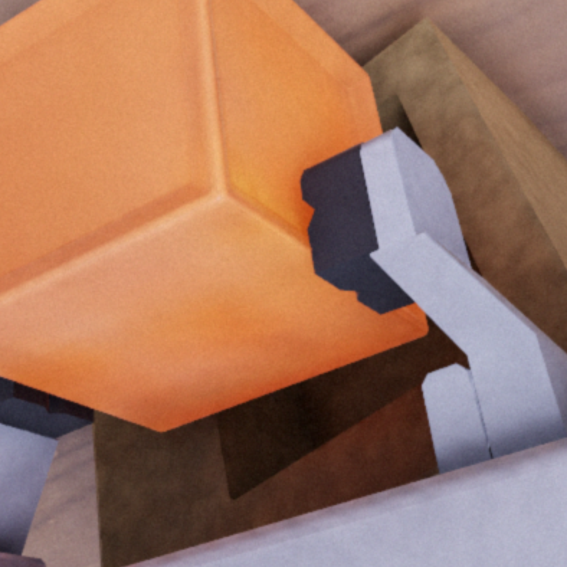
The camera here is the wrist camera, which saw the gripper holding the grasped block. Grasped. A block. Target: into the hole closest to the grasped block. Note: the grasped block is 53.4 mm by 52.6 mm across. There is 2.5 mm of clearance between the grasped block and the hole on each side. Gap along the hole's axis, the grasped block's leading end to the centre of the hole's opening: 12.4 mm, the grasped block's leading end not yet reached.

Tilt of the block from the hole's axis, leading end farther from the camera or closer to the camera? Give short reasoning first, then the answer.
If it were straight, the block would be seen about 49° from end-on
It's seen about 41° from end-on
Its tail end leans 49 - 41 = 8° closer to the camera, so its leading end points farther from the camera
Final answer: farther
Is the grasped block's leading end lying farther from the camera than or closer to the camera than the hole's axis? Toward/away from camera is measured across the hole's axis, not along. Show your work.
Leading end at (269,248), hole at (319,283)
Gap along the axis ≈ 12.4 mm
Pushed straight in, it lands at (311,274)
Its miss has a component of 10.6 px farther from the camera
Scale that way ≈ 3.77 px/mm
Offset = 10.6 / 3.77 = 2.8 mm
Final answer: farther
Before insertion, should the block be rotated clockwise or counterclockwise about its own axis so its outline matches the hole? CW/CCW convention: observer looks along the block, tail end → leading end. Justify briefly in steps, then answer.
Across its leading end, its midline runs from (155,298) to (398,191)
Matched to the hole, that would run from (158,320) to (390,169)
So it's rolled about 10° clockwise
Final answer: counterclockwise
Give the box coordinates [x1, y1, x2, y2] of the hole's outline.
[187, 92, 507, 502]
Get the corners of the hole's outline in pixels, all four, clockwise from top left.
(187,250), (396,92), (507,329), (230,502)
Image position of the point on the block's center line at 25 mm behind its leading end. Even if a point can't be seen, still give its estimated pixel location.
(183,193)
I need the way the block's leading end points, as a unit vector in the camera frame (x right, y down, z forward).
[0.56, 0.46, 0.68]
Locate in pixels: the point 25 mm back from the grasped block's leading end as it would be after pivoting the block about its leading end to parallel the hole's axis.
(172,188)
